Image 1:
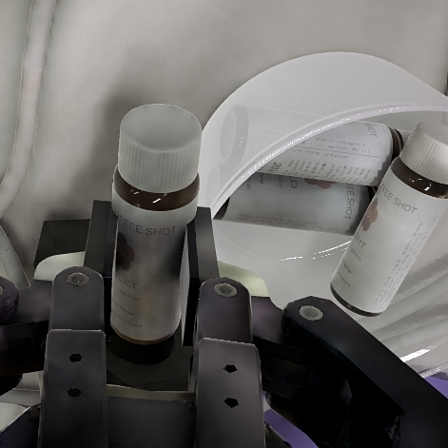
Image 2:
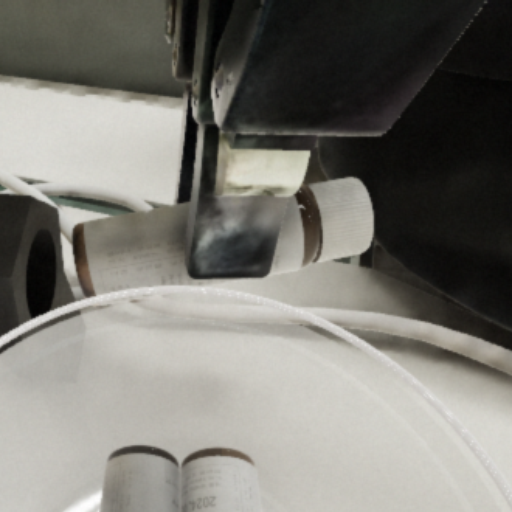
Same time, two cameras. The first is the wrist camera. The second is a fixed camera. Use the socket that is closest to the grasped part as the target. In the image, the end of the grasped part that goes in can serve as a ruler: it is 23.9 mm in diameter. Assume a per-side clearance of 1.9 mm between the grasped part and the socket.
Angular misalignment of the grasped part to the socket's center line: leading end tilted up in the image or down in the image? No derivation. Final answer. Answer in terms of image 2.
down
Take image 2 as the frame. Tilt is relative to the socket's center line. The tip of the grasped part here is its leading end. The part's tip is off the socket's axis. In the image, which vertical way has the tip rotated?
Down
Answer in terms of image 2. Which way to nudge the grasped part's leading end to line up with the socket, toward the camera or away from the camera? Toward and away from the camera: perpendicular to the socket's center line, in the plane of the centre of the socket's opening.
away
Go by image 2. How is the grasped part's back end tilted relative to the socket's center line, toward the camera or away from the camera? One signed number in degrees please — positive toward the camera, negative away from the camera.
-4
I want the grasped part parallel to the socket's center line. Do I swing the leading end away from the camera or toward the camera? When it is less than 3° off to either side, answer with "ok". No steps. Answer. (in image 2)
away
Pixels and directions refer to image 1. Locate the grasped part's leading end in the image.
(143, 318)
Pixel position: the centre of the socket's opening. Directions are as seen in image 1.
(136, 334)
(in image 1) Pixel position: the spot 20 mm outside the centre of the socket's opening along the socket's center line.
(151, 291)
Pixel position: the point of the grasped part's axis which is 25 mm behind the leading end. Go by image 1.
(148, 266)
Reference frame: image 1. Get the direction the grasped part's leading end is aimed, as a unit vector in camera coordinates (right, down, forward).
[-0.04, 0.73, 0.69]
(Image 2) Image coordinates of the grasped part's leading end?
(80, 266)
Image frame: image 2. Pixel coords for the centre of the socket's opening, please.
(42, 276)
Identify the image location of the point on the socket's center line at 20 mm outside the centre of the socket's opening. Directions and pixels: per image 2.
(110, 281)
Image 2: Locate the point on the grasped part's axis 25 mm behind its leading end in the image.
(168, 249)
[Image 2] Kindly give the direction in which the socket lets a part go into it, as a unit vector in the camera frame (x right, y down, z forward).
[-0.99, -0.08, 0.11]
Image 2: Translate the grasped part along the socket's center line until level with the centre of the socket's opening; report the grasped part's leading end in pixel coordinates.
(41, 263)
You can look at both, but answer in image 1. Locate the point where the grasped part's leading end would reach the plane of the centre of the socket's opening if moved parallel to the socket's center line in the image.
(134, 342)
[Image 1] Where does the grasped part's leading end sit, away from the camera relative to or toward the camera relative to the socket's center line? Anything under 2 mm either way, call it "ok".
toward
